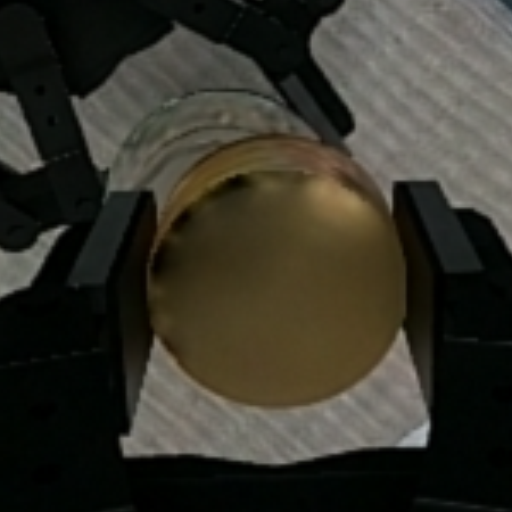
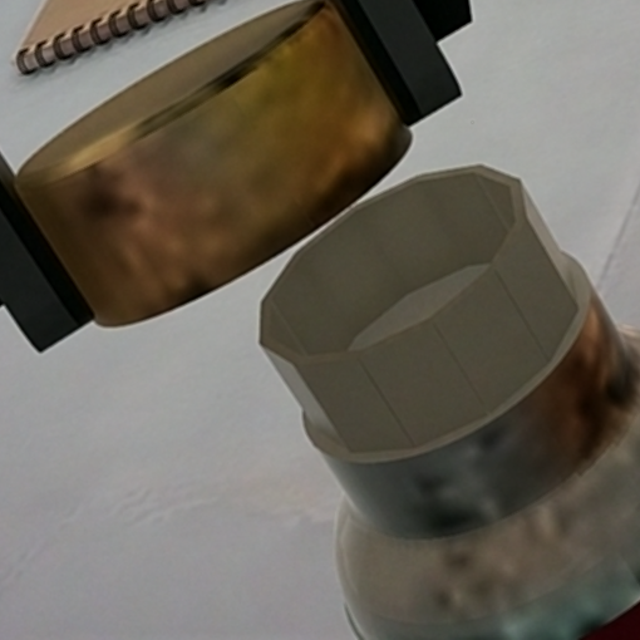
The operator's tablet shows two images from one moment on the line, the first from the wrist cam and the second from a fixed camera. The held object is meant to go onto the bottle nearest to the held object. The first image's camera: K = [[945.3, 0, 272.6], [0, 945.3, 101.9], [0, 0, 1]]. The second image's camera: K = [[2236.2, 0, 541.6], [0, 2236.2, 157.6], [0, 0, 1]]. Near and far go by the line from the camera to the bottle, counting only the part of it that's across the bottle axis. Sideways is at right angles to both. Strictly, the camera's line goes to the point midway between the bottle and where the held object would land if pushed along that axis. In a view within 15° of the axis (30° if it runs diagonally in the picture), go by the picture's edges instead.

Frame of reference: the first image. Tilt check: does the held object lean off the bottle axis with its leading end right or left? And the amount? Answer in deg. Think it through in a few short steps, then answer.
Leading end at (276, 247)
10 mm back along its center line: (276, 272)
If it were straight, that would be at (278, 258)
The difference has a component of 1.4 px left
At about 6.26 px/mm, that's 1.4 / 6.26 = 0.2 mm
Its back end leans asin(0.2 / 10) = 1° that way, so its leading end points right
So: right, 1°
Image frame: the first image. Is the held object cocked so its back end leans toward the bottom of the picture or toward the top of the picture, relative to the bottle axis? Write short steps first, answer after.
Leading end at (276, 247)
10 mm back along its center line: (276, 272)
If it were straight, that would be at (278, 258)
The difference has a component of 15.0 px toward the bottom of the picture
At about 6.24 px/mm, that's 15.0 / 6.24 = 2.4 mm
Its back end leans asin(2.4 / 10) = 14° that way, so its leading end points toward the top of the picture
So: down
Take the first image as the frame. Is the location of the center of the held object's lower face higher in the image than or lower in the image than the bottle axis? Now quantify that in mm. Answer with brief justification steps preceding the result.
Leading end at (276, 247), bottle at (216, 234)
Gap along the axis ≈ 12.4 mm
Pushed straight on, it lands at (275, 235)
Its miss has a component of 1.1 px toward the bottom of the picture
Scale that way ≈ 5.45 px/mm
Offset = 1.1 / 5.45 = 0.2 mm
So: lower, 0.2 mm
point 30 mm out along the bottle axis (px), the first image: (208, 266)
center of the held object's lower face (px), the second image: (255, 227)
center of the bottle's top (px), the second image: (391, 260)
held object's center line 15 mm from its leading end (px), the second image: (185, 112)
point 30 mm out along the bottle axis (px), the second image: (260, 50)
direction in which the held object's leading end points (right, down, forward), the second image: [0.48, 0.85, 0.22]
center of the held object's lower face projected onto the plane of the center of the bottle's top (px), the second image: (309, 310)
